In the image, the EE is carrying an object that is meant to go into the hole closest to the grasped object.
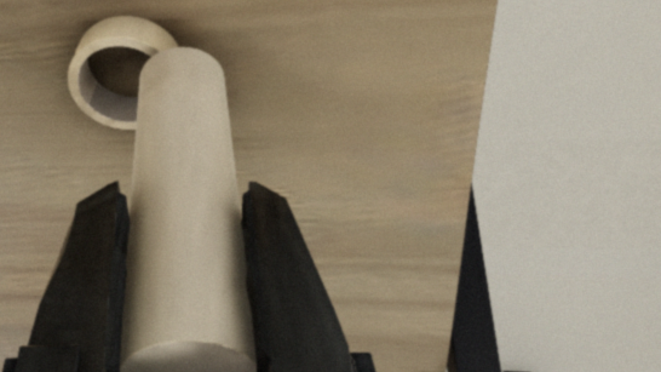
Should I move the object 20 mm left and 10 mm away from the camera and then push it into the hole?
Not yet. Swing the object's rear end 6.5° left and 3.5° towards the camera, pivoting on its leading end. Then make that move, and slide it straight in.
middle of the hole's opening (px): [123, 85]
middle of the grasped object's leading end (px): [181, 80]
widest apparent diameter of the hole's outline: 92 px
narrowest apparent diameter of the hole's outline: 73 px
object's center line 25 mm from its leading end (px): [183, 135]
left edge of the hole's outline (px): [78, 75]
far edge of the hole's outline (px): [116, 120]
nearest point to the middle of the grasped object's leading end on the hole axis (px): [121, 89]
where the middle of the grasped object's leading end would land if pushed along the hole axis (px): [182, 75]
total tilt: 7.4°
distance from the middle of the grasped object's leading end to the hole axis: 22 mm
